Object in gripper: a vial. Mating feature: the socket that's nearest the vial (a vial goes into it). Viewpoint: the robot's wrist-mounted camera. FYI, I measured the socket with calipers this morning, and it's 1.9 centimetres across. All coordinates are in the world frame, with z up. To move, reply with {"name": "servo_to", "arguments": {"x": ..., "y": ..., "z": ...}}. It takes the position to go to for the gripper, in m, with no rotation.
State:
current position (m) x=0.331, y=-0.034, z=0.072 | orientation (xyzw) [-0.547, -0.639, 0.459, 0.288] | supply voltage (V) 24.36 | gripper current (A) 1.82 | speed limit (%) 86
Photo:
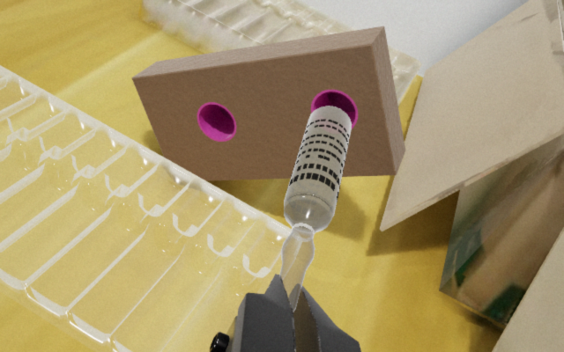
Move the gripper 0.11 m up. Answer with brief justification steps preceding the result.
Now at x=0.331, y=-0.034, z=0.072
Move by x=0.000, y=0.000, z=0.110
x: 0.331 + 0.000 = 0.331
y: -0.034 + 0.000 = -0.034
z: 0.072 + 0.110 = 0.182
=> {"name": "servo_to", "arguments": {"x": 0.331, "y": -0.034, "z": 0.182}}
